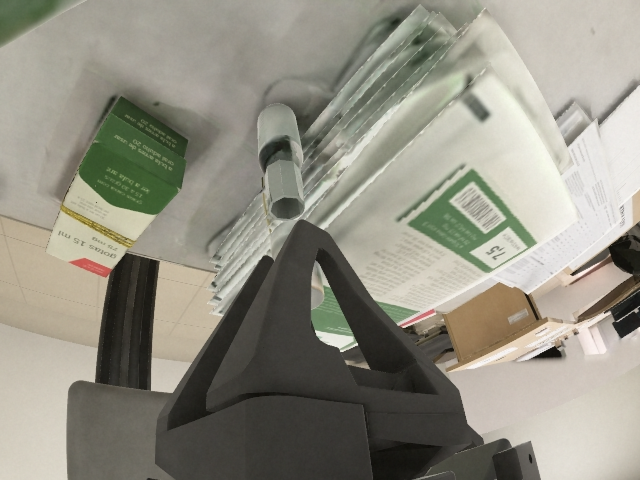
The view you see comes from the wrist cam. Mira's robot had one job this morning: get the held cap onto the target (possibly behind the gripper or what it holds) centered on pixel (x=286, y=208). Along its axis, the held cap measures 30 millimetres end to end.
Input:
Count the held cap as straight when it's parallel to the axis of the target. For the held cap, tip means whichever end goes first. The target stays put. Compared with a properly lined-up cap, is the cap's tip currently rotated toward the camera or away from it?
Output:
The tip is rotated 2° away from the camera.

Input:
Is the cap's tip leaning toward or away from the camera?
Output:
It's leaning away from the camera.

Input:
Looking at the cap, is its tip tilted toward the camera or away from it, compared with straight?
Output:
away

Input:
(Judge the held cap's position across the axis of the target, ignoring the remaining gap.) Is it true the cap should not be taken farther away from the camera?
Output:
Yes

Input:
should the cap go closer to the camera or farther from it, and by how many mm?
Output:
closer to the camera, 1 mm

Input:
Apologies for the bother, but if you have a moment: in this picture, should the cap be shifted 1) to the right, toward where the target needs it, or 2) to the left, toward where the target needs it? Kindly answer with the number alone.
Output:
2

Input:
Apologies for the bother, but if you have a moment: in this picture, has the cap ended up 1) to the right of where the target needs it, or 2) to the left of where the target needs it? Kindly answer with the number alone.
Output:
1
